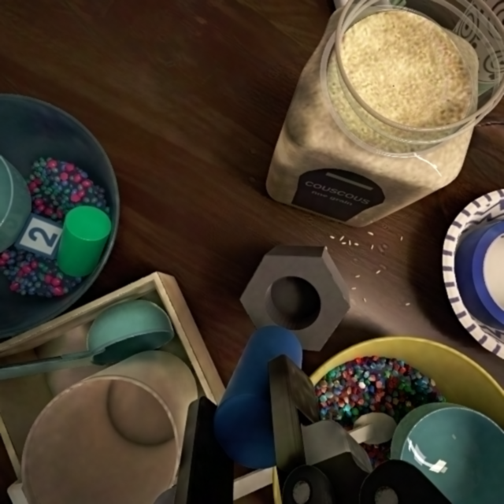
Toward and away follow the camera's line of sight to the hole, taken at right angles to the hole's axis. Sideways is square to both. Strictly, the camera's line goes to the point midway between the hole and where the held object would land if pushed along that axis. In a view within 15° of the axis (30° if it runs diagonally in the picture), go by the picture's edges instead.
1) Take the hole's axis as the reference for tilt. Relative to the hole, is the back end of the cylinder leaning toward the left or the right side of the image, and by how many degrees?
Toward the right side, 4 degrees

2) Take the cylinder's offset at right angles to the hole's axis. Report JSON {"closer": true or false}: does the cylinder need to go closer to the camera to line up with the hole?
{"closer": true}

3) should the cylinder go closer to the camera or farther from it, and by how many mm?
closer to the camera, 17.4 mm

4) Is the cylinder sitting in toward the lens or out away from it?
out
